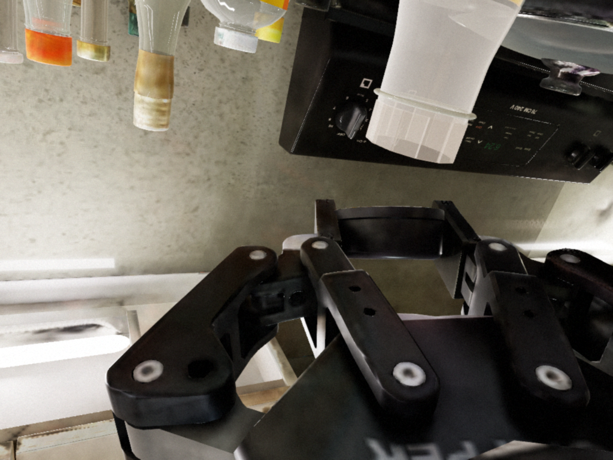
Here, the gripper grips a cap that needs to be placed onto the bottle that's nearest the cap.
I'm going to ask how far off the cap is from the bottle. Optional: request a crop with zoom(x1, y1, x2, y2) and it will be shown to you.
zoom(270, 90, 500, 320)
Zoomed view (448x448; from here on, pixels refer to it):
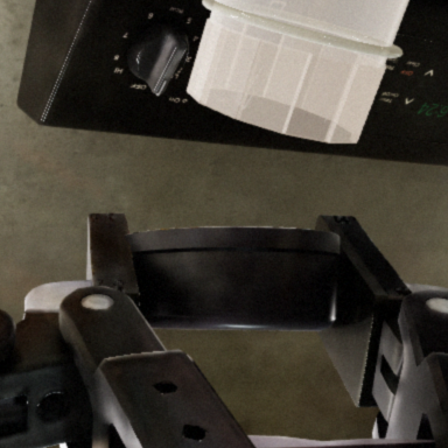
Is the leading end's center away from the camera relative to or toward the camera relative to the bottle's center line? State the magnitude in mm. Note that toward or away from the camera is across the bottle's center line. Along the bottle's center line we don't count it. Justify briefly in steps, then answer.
Leading end at (227, 236), bottle at (272, 113)
Gap along the axis ≈ 21.9 mm
Pushed straight on, it lands at (263, 128)
Its miss has a component of 16.4 px toward the camera
Scale that way ≈ 0.95 px/mm
Offset = 16.4 / 0.95 = 17.3 mm
=> toward, 17.3 mm
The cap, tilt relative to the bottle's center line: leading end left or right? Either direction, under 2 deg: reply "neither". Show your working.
Leading end at (227, 236)
10 mm back along its center line: (227, 288)
If it were straight, that would be at (212, 282)
The difference has a component of 16.4 px right
At about 5.19 px/mm, that's 16.4 / 5.19 = 3.2 mm
Its back end leans asin(3.2 / 10) = 19° that way, so its leading end points left
=> left
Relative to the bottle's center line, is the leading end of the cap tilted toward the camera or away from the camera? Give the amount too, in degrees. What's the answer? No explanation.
away, 24 deg
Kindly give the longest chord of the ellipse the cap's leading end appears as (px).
219 px
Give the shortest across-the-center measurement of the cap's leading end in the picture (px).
19 px
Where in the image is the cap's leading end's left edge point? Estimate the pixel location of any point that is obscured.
(121, 237)
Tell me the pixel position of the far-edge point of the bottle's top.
(276, 100)
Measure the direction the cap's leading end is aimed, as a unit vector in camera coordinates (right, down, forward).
[0.01, -1.00, 0.04]
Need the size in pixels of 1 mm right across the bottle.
5.0
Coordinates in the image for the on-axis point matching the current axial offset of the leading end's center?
(238, 213)
